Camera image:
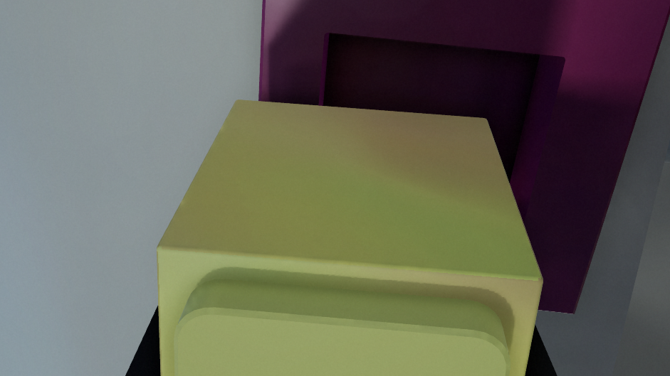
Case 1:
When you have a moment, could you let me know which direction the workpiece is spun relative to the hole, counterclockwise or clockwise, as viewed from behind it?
Counterclockwise
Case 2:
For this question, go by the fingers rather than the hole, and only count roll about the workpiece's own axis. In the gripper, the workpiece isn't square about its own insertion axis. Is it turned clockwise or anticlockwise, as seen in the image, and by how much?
clockwise, 8°
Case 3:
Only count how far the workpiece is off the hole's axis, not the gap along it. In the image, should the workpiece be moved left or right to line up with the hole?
Right
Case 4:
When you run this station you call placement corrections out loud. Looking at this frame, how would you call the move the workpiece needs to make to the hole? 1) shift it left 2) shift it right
2
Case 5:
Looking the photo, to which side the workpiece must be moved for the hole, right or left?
Right
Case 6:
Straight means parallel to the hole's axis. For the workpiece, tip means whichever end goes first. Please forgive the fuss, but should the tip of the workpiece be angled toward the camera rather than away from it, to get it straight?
Yes
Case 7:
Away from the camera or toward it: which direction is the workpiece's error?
Away from the camera.
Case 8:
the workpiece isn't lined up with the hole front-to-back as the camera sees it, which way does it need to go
forward, toward the camera
